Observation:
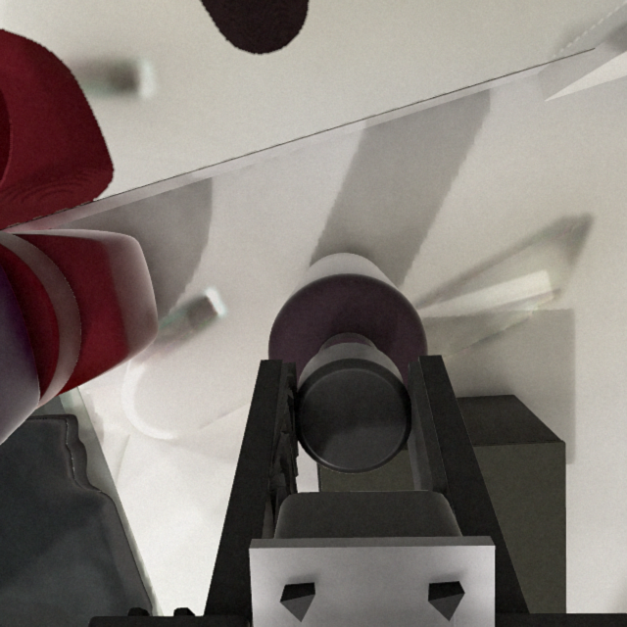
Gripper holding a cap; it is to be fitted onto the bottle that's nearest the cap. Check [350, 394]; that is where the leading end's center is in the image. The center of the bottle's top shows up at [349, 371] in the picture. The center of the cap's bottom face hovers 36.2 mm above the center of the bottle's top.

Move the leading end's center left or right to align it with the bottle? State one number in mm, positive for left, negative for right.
-0.2
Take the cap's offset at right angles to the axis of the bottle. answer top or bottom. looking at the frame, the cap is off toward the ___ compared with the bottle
top
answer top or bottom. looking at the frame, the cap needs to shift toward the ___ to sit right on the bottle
bottom
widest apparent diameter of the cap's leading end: 107 px
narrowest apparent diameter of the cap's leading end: 103 px
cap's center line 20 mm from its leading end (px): [352, 415]
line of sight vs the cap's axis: 17.4 deg
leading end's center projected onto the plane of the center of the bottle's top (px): [348, 366]
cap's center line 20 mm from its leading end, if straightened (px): [352, 415]
